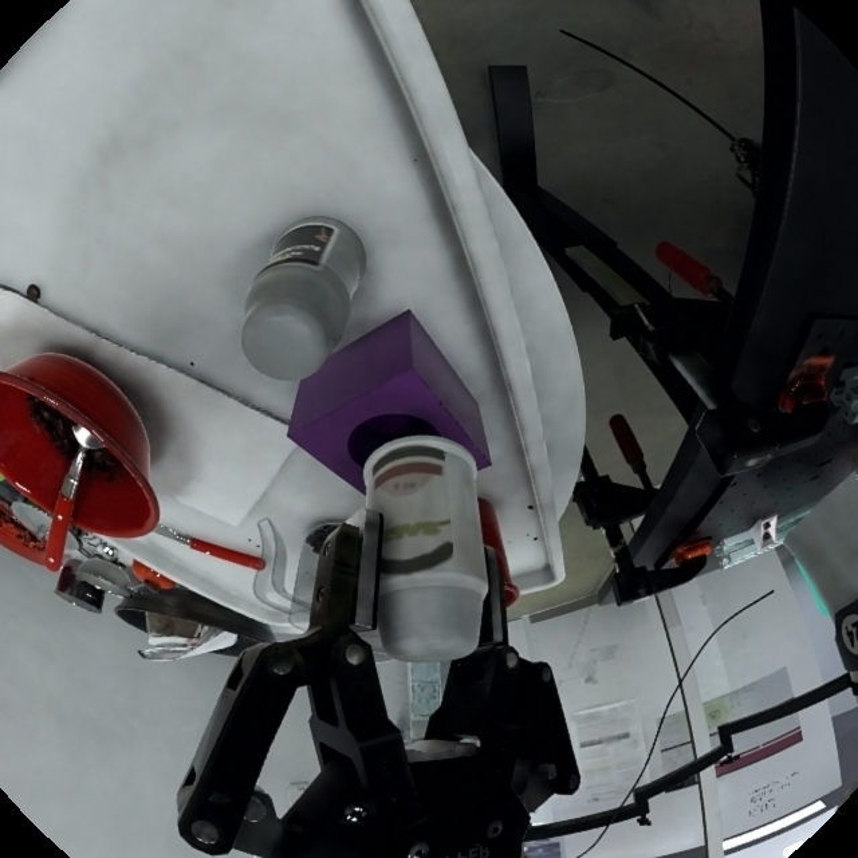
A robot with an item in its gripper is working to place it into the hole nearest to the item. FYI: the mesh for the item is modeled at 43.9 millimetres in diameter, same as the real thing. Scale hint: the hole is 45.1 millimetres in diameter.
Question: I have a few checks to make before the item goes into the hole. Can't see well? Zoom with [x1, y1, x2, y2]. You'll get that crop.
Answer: [160, 250, 630, 720]
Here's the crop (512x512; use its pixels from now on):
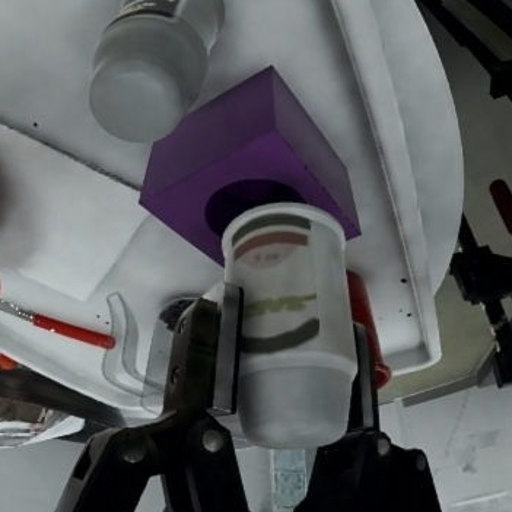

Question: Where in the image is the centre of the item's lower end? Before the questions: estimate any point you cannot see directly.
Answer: [283, 242]

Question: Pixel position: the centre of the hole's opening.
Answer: [256, 215]

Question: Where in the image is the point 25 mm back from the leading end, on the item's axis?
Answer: [287, 303]

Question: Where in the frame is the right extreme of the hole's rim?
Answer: [308, 213]

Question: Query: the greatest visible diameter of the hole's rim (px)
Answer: 104

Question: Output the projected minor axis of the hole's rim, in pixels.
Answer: 67

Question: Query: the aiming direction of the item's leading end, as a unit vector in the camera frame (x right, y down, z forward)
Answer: [-0.06, -0.72, 0.69]

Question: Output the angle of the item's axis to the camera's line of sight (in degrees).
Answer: 53

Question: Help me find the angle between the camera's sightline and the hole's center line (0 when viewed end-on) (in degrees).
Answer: 50

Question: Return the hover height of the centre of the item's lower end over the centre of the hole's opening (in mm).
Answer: 27.9

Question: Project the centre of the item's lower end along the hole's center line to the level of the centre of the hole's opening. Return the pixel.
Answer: [279, 186]

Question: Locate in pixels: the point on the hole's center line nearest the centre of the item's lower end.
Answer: [257, 269]

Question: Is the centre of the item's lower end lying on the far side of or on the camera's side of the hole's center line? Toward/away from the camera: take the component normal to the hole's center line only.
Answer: camera's side

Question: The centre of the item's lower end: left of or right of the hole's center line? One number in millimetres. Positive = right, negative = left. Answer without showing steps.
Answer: +10.3

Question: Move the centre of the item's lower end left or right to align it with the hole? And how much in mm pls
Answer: 10.3 mm left

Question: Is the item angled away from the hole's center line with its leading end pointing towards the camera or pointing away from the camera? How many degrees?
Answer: 1° away

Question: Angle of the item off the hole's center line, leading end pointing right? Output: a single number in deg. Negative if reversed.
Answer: +1

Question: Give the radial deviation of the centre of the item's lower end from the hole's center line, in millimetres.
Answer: 20.4
